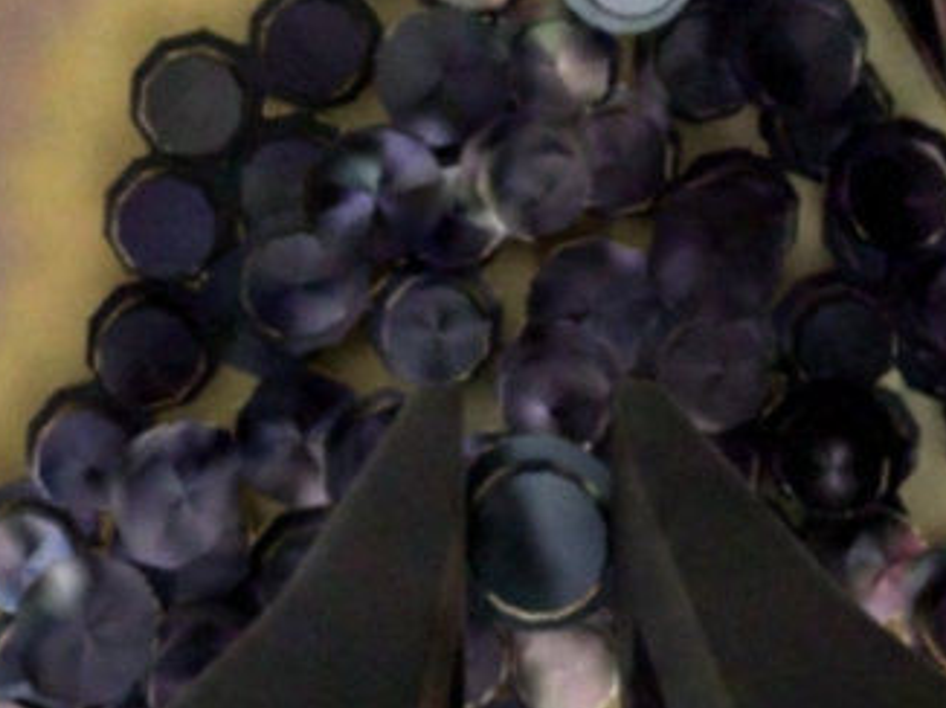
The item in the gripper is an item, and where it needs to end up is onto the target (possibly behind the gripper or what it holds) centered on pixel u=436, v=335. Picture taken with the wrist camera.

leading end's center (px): x=536, y=528
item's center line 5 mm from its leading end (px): x=539, y=542
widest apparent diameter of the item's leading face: 197 px
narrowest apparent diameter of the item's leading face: 183 px
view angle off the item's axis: 10.3 degrees
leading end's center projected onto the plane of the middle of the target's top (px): x=501, y=369

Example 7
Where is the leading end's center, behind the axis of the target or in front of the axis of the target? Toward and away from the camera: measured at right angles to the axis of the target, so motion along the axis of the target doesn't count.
behind

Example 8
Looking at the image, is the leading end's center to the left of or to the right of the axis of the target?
right

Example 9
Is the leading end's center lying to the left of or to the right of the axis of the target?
right

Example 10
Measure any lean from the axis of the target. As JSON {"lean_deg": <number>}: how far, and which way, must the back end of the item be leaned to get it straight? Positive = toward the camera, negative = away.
{"lean_deg": -13.2}

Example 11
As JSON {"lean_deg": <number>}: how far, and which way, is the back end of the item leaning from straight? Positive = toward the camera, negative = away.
{"lean_deg": 13.2}
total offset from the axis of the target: 6.8 mm
